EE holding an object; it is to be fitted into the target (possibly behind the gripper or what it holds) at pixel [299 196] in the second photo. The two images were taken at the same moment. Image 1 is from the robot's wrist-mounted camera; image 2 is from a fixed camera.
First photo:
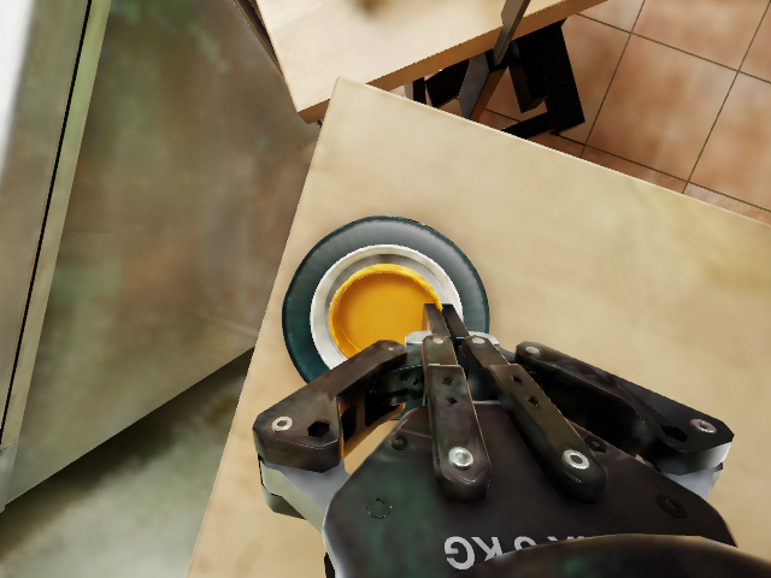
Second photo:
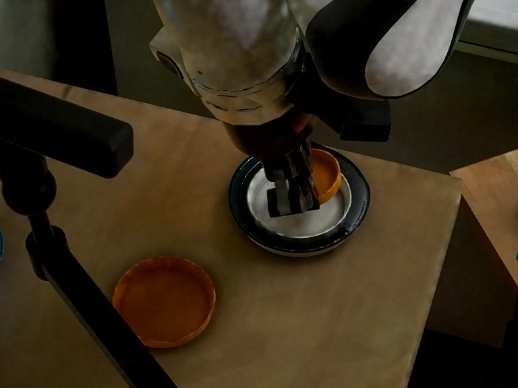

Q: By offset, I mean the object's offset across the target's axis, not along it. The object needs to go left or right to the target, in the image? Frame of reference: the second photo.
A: Left
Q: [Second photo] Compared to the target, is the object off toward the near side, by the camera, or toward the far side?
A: Toward the near side, 2.0 mm.
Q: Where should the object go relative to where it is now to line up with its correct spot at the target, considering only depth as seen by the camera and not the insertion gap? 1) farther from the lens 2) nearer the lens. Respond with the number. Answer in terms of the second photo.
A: 1
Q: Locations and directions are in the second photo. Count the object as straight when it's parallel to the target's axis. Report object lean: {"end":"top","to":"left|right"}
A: {"end":"top","to":"left"}
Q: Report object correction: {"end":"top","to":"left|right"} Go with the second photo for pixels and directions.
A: {"end":"top","to":"right"}
